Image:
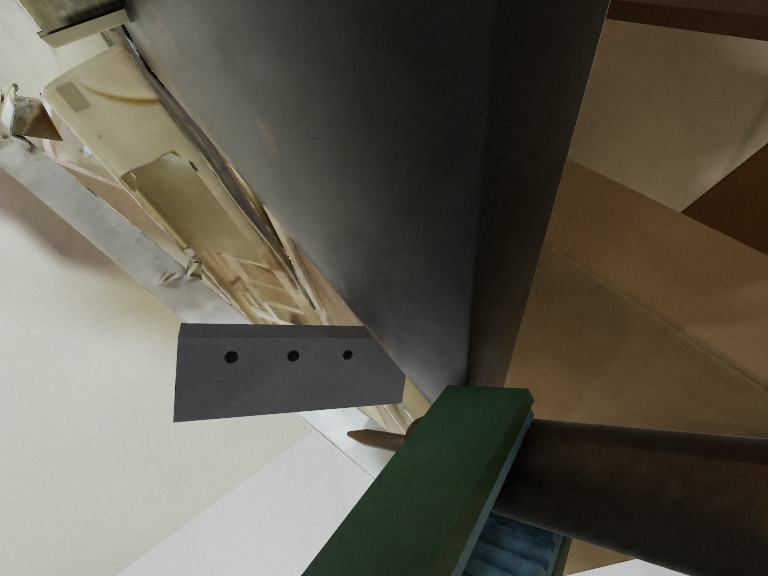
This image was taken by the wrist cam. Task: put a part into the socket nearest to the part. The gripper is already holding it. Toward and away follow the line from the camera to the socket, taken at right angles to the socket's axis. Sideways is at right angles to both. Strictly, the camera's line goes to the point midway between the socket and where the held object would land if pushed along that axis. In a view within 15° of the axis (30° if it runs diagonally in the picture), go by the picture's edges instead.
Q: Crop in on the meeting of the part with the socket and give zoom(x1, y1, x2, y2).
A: zoom(150, 260, 420, 530)
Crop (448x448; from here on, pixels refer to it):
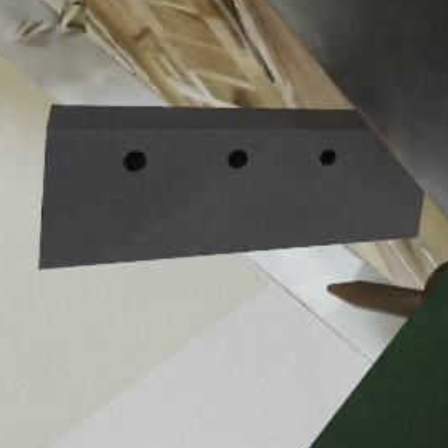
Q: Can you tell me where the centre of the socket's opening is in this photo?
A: (238, 159)
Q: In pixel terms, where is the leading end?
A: (330, 288)
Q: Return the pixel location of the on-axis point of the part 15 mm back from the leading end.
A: (371, 296)
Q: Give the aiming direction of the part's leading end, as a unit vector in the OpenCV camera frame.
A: [-0.64, 0.18, 0.75]
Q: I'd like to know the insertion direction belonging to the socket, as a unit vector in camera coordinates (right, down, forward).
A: [-0.42, -0.19, 0.89]
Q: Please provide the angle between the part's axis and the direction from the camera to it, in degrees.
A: 36
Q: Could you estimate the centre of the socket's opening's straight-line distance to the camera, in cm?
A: 23.5 cm
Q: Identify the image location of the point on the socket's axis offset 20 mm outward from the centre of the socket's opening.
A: (250, 180)
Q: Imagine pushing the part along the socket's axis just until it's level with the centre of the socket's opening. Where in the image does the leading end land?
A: (243, 149)
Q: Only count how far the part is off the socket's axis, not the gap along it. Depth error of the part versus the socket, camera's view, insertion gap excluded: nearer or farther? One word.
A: nearer
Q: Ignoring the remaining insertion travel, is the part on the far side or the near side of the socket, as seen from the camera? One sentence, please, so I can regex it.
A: It is on the near side.
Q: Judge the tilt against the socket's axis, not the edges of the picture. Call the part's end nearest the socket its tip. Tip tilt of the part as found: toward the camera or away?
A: As found, the tip is tilted 12° away from the camera.
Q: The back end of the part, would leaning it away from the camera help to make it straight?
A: Yes
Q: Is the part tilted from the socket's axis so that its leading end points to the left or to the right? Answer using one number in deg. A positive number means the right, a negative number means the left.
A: -24
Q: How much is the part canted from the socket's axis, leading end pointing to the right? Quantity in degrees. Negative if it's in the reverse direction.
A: -24
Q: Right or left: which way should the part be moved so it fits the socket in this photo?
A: left
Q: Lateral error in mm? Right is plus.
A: 3 mm
